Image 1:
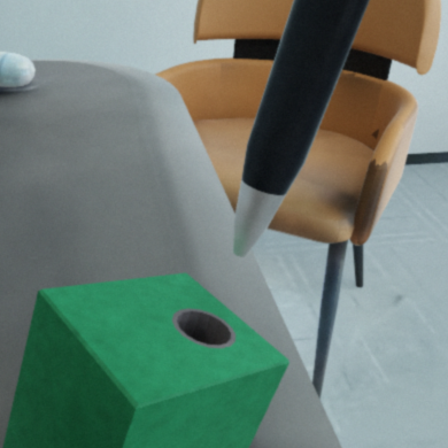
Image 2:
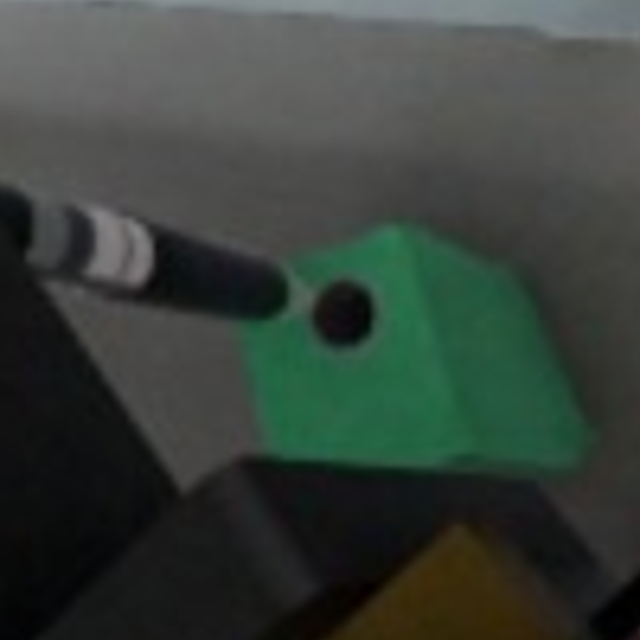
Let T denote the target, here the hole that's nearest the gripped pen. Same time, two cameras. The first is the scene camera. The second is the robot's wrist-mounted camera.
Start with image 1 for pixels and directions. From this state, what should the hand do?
Shift the gripped pen 0.12 cm to the left and 0.30 cm away from the viewer. Then push it straight in.
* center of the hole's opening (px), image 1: (204,327)
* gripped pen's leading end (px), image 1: (239,253)
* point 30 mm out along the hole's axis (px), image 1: (254,195)
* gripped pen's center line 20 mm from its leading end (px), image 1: (275,153)
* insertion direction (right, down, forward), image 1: [-0.28, 0.86, 0.42]
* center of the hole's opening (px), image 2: (343,314)
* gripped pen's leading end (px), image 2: (308,302)
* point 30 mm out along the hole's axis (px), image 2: (257,287)
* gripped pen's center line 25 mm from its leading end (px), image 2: (229,283)
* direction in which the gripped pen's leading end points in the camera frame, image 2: [0.56, 0.25, 0.79]
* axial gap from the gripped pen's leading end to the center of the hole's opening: 1.93 cm
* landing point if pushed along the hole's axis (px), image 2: (360,318)
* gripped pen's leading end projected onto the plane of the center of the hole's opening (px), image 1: (207,336)
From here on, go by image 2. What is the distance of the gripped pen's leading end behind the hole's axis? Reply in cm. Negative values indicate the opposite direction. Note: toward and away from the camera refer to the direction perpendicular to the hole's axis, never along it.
-0.33
